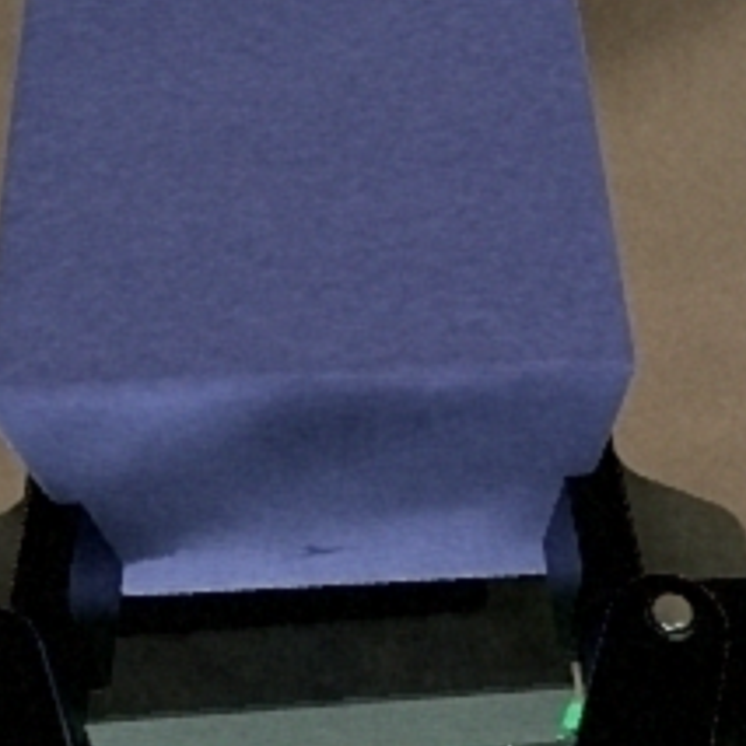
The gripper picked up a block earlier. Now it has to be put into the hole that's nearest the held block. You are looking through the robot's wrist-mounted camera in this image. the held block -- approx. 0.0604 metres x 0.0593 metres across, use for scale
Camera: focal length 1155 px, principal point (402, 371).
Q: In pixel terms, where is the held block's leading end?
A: (333, 393)
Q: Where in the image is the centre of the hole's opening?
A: (285, 449)
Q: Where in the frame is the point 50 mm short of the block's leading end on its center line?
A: (310, 197)
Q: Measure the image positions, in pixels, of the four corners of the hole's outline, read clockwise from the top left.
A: (111, 312), (453, 290), (489, 609), (85, 639)
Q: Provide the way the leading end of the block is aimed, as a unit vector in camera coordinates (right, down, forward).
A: [0.00, 0.45, 0.89]
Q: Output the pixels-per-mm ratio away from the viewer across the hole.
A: 5.3
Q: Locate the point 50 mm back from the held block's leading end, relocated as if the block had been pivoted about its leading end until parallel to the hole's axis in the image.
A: (302, 164)
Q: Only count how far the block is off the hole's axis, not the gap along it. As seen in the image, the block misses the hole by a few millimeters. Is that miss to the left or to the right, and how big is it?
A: To the right, 9 mm
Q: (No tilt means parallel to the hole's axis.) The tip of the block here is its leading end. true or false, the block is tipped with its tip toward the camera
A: false
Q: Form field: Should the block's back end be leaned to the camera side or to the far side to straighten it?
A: The back end should be leaned 5.6° to the far side.
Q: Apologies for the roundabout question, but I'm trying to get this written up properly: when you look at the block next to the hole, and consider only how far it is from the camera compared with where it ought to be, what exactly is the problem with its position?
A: It's too close to the camera
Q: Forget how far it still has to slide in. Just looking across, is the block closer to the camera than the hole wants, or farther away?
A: closer
